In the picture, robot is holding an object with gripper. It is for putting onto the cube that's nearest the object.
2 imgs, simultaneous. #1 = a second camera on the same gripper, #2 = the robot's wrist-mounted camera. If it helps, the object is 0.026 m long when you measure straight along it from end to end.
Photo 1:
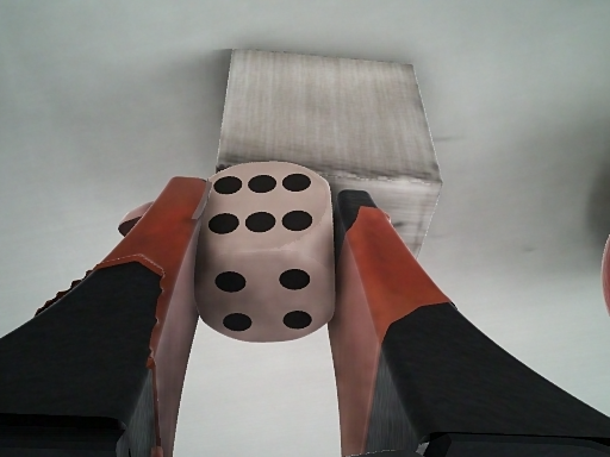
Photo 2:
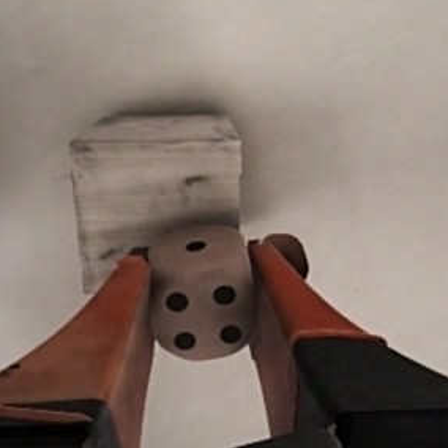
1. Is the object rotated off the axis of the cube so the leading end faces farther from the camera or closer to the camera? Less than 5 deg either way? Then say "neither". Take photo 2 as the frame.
neither
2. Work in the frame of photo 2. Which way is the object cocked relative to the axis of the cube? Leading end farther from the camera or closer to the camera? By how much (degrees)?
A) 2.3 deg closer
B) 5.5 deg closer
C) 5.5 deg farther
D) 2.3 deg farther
A
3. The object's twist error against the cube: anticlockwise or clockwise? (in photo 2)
The twist error is anticlockwise.
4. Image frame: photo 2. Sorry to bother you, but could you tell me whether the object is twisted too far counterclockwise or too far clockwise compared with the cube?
Counterclockwise
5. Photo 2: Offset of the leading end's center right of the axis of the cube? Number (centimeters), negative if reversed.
1.4
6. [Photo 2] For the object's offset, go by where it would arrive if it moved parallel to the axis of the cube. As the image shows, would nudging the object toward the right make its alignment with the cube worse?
Yes
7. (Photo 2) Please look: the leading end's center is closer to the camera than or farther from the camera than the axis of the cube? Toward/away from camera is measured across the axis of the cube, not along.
farther
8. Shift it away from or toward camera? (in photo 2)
Toward
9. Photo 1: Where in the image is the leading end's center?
(268, 208)
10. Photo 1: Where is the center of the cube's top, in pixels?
(318, 253)
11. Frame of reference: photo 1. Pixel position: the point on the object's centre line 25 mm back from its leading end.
(265, 296)
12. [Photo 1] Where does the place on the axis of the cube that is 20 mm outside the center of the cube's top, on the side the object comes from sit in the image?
(320, 322)
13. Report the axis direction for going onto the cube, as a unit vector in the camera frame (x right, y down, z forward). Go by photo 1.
[-0.01, -0.71, 0.70]
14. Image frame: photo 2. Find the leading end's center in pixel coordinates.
(202, 264)
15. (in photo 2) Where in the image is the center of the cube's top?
(158, 221)
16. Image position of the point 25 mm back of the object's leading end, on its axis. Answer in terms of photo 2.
(204, 315)
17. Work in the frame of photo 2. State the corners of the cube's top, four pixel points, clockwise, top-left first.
(66, 141), (241, 138), (239, 291), (82, 296)
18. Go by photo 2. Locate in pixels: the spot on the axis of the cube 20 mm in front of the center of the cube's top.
(152, 251)
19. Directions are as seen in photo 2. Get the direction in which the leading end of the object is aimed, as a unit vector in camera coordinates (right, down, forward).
[-0.04, -0.33, 0.94]
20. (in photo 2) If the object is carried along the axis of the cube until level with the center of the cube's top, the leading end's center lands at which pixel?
(202, 263)
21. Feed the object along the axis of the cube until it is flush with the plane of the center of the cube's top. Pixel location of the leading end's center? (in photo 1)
(268, 206)
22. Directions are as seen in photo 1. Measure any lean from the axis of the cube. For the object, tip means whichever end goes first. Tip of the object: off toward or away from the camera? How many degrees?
Away, 2.2°
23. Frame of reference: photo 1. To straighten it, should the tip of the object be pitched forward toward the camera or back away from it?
The tip should be pitched forward toward the camera.
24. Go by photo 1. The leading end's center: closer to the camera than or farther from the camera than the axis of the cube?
closer
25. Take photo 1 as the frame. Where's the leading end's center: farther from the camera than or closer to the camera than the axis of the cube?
closer
